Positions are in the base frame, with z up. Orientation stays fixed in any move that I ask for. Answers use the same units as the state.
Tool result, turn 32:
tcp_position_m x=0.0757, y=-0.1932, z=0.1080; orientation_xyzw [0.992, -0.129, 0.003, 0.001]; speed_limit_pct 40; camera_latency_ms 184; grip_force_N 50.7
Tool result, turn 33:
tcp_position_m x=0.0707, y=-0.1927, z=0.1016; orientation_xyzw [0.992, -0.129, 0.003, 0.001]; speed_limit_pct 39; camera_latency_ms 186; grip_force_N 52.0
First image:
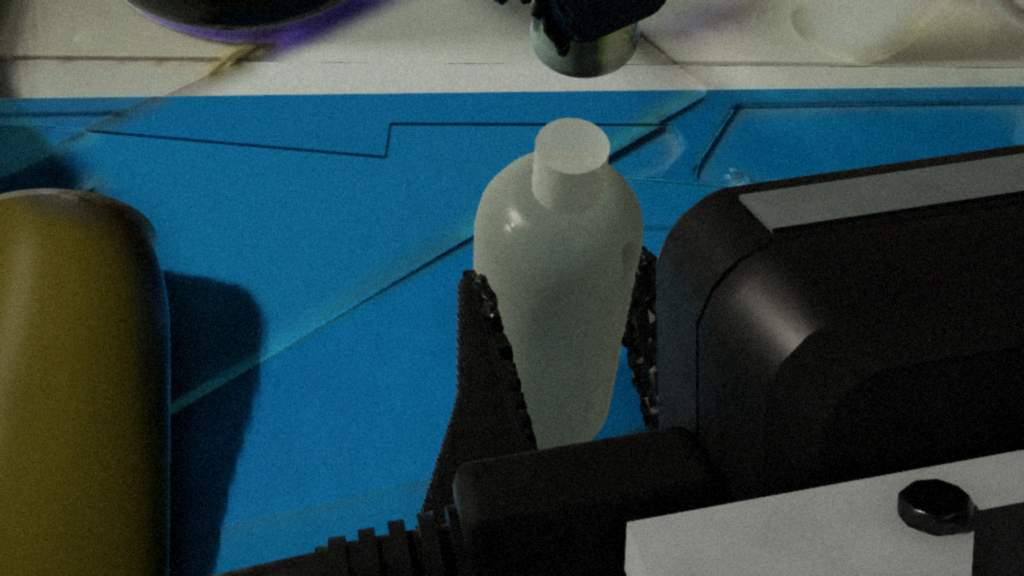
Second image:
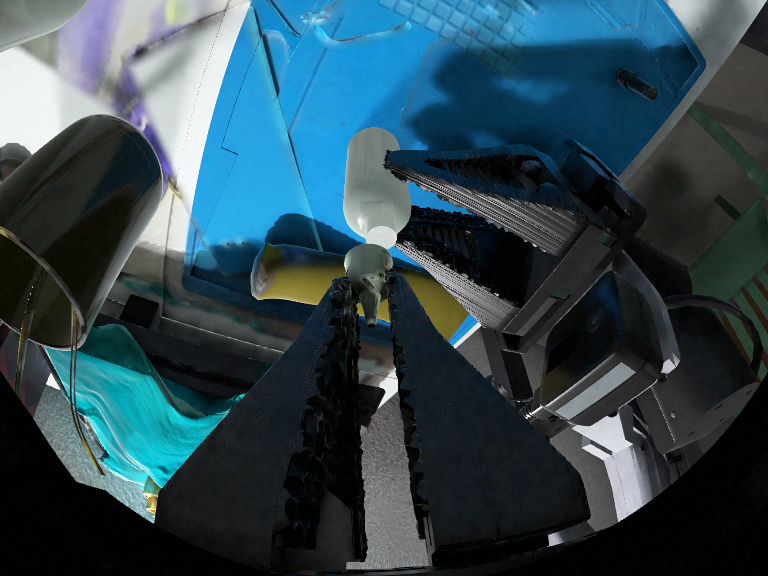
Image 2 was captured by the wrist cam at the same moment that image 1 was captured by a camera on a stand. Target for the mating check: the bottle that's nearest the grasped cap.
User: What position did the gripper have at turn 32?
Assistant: x=0.0757, y=-0.1932, z=0.1080
